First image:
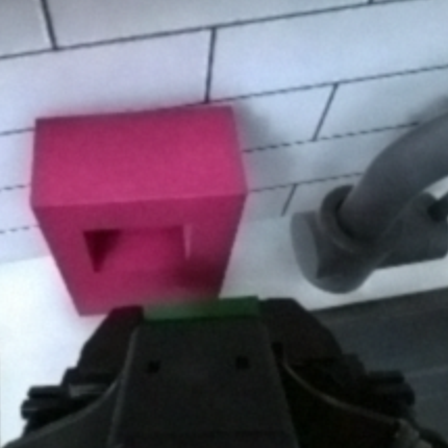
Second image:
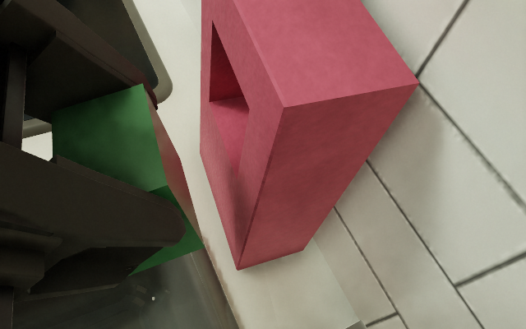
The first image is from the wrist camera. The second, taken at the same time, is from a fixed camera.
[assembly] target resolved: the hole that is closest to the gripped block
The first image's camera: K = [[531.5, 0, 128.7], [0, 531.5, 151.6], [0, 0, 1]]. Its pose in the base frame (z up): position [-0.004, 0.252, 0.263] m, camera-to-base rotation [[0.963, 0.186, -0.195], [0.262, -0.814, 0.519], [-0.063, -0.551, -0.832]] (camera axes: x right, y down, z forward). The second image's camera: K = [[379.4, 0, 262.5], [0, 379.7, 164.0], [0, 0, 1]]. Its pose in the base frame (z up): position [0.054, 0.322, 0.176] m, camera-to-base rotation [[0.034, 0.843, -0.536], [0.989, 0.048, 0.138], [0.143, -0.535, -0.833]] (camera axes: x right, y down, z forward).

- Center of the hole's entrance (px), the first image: (139, 250)
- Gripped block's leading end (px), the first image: (201, 304)
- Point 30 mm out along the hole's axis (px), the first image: (143, 332)
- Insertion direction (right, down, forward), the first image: [-0.04, -0.83, 0.55]
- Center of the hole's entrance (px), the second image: (225, 105)
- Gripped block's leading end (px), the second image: (175, 169)
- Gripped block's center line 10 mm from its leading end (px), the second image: (142, 180)
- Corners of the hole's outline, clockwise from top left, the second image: (212, 20), (249, 109), (236, 180), (209, 102)
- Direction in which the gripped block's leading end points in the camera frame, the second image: [0.94, -0.33, 0.11]
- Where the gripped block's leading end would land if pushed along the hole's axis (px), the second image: (243, 154)
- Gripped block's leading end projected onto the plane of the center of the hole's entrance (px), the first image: (194, 247)
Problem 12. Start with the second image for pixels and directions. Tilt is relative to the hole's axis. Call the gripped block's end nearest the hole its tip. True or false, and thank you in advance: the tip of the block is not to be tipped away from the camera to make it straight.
False
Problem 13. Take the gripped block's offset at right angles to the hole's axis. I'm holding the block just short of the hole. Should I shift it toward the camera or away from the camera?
I should shift it away from the camera.
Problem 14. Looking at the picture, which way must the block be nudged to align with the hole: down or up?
Up
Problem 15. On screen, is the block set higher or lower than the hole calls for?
lower
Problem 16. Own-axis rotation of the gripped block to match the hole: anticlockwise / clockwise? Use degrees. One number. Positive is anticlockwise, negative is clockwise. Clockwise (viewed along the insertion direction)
-6
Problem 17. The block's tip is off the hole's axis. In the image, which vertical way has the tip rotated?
Up
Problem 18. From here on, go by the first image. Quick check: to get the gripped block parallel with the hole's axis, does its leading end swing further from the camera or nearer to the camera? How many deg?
13 deg further
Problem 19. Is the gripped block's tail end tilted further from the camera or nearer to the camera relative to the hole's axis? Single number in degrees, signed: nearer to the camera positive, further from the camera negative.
-13
